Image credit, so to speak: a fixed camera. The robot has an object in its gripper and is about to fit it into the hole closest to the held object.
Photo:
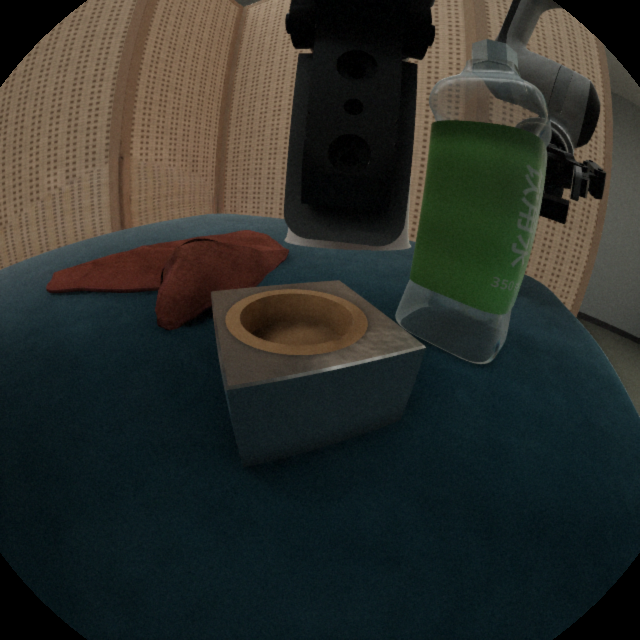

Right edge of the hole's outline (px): (353, 319)

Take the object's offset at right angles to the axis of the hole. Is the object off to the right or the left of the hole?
It's off to the right.
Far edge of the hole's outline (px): (302, 293)

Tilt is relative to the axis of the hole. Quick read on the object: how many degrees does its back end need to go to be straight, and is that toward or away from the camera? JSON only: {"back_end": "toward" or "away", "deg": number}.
{"back_end": "toward", "deg": 3}

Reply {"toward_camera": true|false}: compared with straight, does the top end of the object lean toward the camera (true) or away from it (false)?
{"toward_camera": false}
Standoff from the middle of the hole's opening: 23.6 mm
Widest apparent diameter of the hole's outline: 114 px
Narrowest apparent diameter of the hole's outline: 52 px
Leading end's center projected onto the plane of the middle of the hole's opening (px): (338, 320)
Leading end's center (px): (348, 240)
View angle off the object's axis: 83°

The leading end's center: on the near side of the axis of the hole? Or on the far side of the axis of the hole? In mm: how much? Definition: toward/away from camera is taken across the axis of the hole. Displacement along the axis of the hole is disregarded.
Near side, 1.4 mm

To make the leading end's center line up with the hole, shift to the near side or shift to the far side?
Far side
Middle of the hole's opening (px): (297, 314)
